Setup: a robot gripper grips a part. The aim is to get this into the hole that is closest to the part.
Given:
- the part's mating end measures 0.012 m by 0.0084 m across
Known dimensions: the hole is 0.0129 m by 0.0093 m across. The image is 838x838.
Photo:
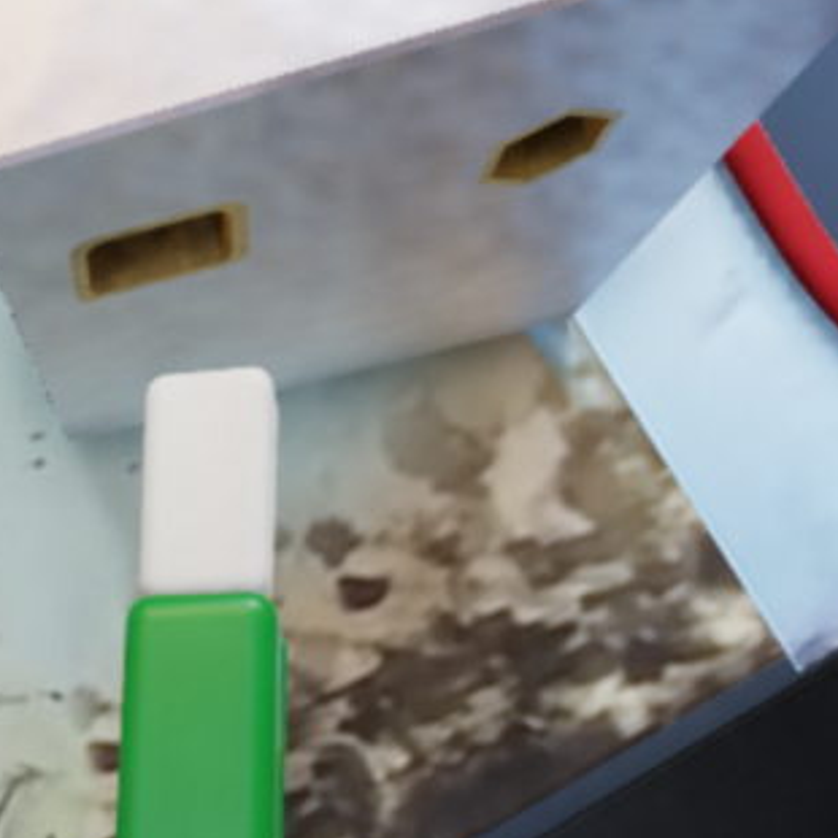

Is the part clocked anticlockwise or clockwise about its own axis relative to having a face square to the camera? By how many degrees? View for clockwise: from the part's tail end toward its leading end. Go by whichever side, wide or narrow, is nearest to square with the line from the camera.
Anticlockwise, 9°
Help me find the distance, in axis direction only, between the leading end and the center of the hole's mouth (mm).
14.8 mm
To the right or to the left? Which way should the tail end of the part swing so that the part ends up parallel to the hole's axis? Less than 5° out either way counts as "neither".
Right
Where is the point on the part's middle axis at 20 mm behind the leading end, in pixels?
(205, 641)
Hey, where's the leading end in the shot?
(212, 386)
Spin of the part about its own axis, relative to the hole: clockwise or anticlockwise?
Anticlockwise
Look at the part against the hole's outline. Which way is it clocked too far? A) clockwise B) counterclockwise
B
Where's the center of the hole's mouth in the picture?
(159, 253)
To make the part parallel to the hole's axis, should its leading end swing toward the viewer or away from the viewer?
Toward
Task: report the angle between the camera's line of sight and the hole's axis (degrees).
66°
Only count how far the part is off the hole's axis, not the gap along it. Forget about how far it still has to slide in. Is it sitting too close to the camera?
Yes
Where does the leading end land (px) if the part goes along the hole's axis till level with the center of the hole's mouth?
(175, 194)
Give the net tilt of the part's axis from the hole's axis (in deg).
15°
